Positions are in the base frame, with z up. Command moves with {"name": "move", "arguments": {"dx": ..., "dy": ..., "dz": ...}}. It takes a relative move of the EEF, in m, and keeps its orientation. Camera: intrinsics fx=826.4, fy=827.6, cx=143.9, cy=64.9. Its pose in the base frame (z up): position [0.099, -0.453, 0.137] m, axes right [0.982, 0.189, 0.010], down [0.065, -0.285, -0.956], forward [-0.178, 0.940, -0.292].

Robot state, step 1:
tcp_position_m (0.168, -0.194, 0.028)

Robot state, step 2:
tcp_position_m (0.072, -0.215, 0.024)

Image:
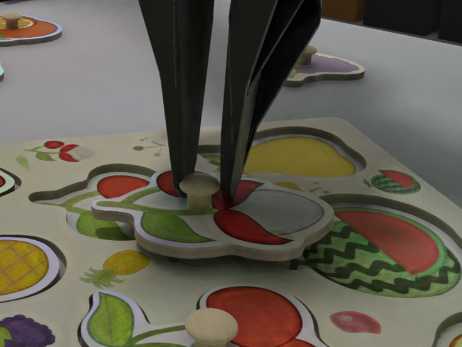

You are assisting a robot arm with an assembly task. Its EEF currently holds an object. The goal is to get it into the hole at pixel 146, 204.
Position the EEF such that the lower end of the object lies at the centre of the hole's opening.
{"name": "move", "arguments": {"dx": -0.024, "dy": 0.014, "dz": -0.004}}

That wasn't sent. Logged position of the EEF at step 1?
(0.168, -0.194, 0.028)
